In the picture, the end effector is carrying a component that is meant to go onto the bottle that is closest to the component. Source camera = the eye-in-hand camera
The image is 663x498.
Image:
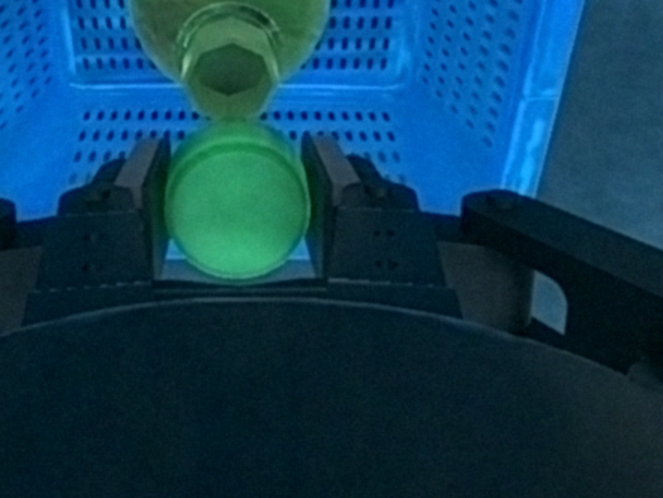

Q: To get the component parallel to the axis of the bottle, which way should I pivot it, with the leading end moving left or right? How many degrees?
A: 0°

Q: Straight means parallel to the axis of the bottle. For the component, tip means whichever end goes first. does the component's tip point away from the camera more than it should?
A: yes

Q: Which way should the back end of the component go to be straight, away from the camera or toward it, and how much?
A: Away from the camera, 15 degrees.

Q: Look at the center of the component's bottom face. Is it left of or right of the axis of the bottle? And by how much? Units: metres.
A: right, 0.001 m

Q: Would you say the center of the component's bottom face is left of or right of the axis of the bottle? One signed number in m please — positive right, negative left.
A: 0.001

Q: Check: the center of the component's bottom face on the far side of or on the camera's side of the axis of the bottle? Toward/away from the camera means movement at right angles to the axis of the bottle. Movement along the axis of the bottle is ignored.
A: far side

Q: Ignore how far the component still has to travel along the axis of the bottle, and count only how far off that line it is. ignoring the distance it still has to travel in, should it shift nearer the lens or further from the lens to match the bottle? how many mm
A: nearer the lens, 7 mm

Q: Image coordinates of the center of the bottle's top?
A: (230, 83)

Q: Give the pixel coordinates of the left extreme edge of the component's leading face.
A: (166, 184)

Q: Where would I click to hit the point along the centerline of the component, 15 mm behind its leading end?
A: (237, 207)

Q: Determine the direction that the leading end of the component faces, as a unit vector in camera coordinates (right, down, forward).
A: [0.00, -0.27, 0.96]

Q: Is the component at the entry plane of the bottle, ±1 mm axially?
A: no

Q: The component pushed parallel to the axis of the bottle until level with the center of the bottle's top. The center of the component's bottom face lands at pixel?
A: (234, 107)
